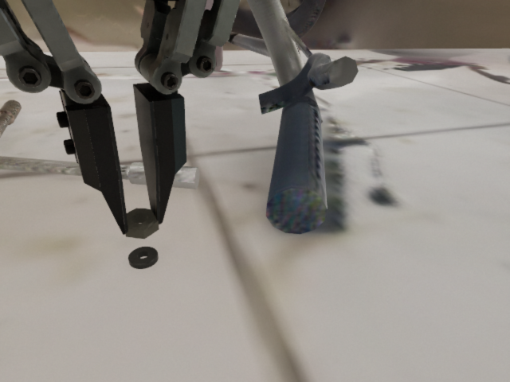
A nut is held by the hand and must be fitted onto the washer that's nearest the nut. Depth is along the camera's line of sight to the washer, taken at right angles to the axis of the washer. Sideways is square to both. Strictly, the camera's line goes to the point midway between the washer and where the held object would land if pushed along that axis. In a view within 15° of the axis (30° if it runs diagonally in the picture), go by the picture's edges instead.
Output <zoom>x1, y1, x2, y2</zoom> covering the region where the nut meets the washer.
<zoom>80, 170, 180, 270</zoom>
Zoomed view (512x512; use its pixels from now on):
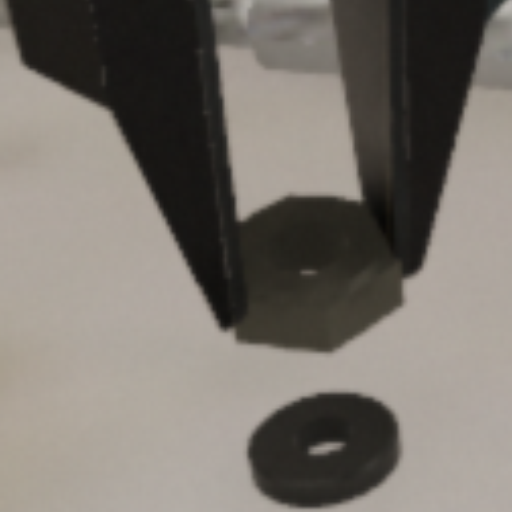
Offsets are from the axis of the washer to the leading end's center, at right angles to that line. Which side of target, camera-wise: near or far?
Far.
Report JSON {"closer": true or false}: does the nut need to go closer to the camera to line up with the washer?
{"closer": true}
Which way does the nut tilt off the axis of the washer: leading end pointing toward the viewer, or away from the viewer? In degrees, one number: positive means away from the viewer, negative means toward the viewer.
+7
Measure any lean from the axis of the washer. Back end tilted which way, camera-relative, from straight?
Toward the camera.
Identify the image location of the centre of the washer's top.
(323, 434)
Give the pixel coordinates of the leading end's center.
(313, 299)
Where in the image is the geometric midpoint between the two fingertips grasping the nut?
(313, 298)
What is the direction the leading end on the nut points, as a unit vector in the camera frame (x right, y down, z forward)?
[-0.09, 0.82, 0.57]
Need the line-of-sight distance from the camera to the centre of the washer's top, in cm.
16.5 cm
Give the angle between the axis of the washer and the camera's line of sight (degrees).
52°
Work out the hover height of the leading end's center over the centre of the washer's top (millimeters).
12.4 mm
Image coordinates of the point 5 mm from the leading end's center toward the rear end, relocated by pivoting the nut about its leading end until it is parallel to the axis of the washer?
(306, 251)
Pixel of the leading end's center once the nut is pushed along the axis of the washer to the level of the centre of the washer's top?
(331, 413)
